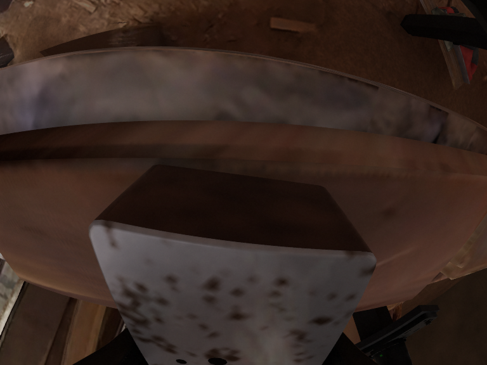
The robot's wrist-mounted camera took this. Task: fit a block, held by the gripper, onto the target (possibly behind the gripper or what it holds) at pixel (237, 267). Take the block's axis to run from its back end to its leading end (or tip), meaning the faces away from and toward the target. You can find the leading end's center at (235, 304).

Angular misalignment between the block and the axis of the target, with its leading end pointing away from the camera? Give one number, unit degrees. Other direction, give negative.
+12
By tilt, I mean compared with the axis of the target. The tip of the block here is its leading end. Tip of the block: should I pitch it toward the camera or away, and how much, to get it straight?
Toward, 12°
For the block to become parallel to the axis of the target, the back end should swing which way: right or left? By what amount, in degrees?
3° right
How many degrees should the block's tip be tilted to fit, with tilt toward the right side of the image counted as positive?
-3°
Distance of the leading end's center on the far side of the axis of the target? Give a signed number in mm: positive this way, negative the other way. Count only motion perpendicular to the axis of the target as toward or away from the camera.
+5.7
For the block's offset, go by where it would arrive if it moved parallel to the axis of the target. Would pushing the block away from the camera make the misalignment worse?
Yes
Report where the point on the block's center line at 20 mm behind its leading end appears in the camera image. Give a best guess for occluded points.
(234, 342)
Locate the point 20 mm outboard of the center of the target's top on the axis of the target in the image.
(239, 304)
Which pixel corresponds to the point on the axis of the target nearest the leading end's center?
(239, 299)
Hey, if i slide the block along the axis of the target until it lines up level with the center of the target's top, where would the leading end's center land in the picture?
(234, 274)
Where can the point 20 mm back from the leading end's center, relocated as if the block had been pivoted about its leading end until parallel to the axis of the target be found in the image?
(237, 345)
